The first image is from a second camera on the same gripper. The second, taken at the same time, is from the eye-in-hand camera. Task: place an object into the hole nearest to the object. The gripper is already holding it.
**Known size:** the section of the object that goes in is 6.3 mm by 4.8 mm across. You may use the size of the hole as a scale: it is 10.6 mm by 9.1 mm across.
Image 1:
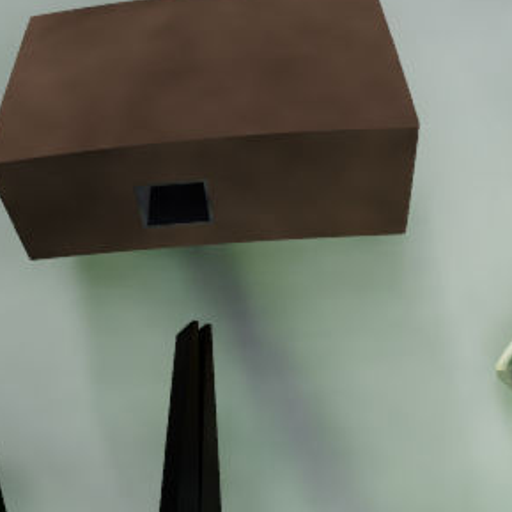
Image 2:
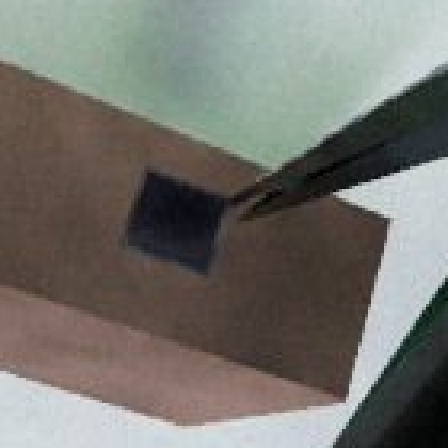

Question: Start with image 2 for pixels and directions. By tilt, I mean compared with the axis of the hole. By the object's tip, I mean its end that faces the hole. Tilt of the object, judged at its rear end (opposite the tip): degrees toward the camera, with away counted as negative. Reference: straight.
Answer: -4°

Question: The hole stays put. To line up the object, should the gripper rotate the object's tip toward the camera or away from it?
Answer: Rotate the tip 4° away from the camera.

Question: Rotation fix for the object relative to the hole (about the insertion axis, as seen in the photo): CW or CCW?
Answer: CCW

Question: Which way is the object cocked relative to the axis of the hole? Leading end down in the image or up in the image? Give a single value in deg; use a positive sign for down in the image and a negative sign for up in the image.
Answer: 4

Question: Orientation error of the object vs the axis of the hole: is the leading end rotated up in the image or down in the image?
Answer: Down

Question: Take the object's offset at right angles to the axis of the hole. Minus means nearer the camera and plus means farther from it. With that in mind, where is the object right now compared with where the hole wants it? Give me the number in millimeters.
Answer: -5.2 mm
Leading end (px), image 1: (193, 329)
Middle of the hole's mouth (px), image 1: (174, 204)
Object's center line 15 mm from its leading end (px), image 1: (191, 432)
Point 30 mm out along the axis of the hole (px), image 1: (167, 361)
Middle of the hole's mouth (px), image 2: (176, 222)
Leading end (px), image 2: (250, 200)
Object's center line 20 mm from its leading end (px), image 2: (354, 152)
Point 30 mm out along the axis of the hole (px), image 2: (303, 180)
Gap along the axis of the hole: 27.2 mm
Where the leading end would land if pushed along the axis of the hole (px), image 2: (138, 236)
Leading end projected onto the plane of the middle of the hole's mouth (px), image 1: (196, 188)

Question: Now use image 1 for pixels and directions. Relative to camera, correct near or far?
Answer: Far
